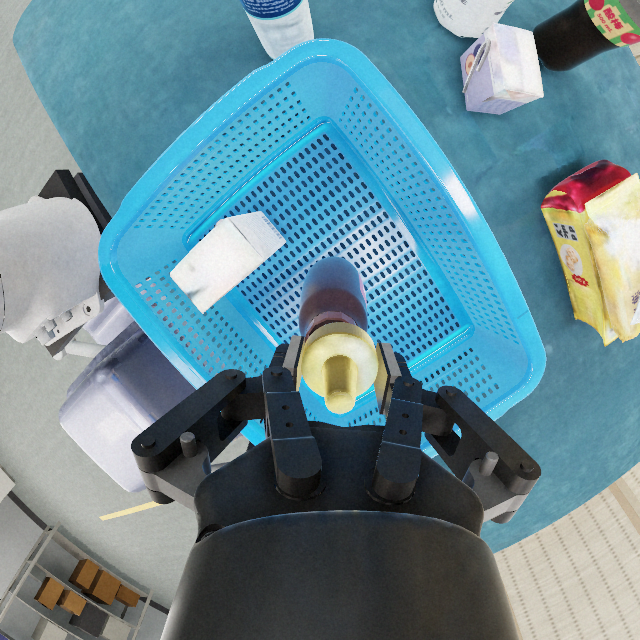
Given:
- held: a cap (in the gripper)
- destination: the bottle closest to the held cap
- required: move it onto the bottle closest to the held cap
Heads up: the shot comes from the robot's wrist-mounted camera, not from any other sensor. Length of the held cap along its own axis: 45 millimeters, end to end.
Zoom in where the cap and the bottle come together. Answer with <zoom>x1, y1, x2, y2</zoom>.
<zoom>270, 290, 410, 430</zoom>
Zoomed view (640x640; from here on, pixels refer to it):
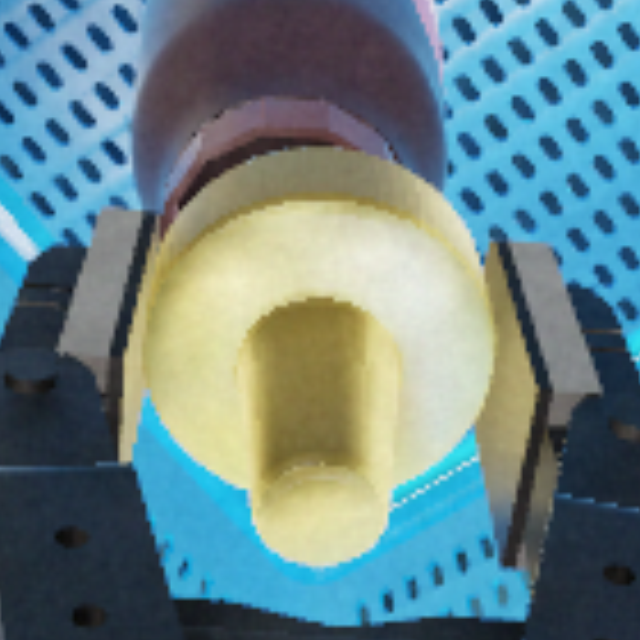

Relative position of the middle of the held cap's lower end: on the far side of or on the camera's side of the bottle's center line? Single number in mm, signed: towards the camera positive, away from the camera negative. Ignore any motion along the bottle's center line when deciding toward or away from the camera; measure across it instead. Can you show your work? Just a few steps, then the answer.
Leading end at (317, 300), bottle at (286, 245)
Gap along the axis ≈ 19.0 mm
Pushed straight on, it lands at (316, 234)
Its miss has a component of 11.1 px towards the camera
Scale that way ≈ 6.86 px/mm
Offset = 11.1 / 6.86 = 1.6 mm
So: 1.6

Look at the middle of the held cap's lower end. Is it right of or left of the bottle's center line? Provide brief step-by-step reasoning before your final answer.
Leading end at (317, 300), bottle at (286, 245)
Gap along the axis ≈ 19.0 mm
Pushed straight on, it lands at (316, 234)
Its miss has a component of 30.4 px right
Scale that way ≈ 7.56 px/mm
Offset = 30.4 / 7.56 = 4.0 mm
So: right

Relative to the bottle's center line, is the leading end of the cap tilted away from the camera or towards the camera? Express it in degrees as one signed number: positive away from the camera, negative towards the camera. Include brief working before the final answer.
If it were straight, the cap would be seen about 27° from end-on
It's seen about 28° from end-on
Its tail end leans 28 - 27 = 1° away from the camera, so its leading end points towards the camera
So: -1

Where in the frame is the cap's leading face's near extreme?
(319, 145)

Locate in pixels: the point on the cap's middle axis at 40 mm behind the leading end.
(320, 489)

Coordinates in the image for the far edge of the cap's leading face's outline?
(315, 440)

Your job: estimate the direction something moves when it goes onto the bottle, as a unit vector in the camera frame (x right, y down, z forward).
[0.05, -0.36, 0.93]

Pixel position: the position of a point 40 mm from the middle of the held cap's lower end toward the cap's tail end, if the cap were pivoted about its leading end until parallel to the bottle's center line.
(319, 488)

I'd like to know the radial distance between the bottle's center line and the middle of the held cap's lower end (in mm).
4.3 mm
